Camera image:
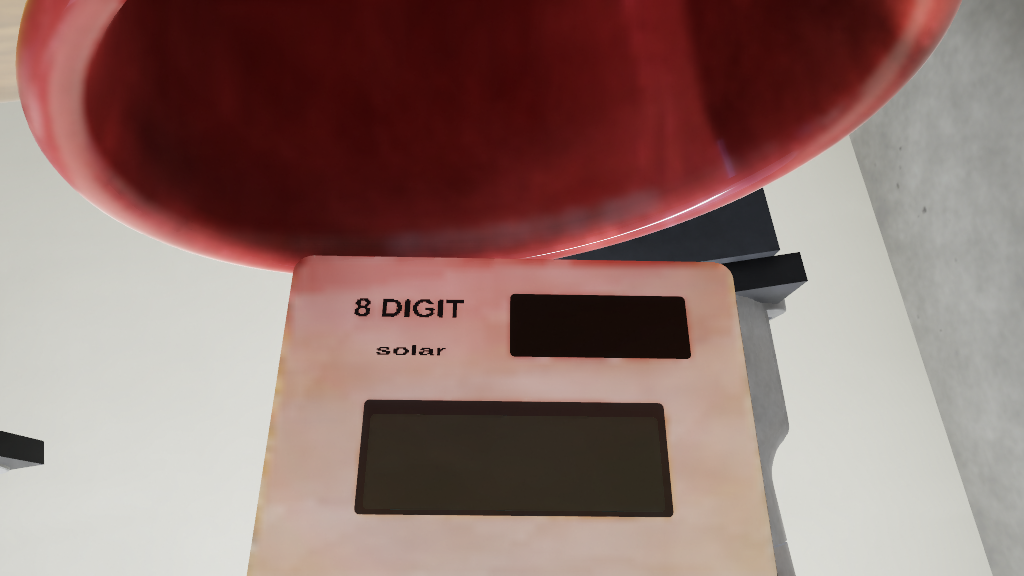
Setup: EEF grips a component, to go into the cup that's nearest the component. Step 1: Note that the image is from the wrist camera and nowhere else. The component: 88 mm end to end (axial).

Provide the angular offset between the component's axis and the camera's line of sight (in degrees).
58.5

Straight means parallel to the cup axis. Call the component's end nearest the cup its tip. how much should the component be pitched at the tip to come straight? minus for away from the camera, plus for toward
+14.6°

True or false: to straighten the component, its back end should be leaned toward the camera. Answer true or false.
false

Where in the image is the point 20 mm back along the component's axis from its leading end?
x=514, y=410

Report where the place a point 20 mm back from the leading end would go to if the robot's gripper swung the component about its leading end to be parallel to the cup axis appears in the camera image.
x=546, y=418

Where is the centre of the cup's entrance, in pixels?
x=513, y=141

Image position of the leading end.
x=518, y=265

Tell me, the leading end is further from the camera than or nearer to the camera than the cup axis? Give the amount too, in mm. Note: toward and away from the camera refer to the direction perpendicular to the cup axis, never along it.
22 mm further

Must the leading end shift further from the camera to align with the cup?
no
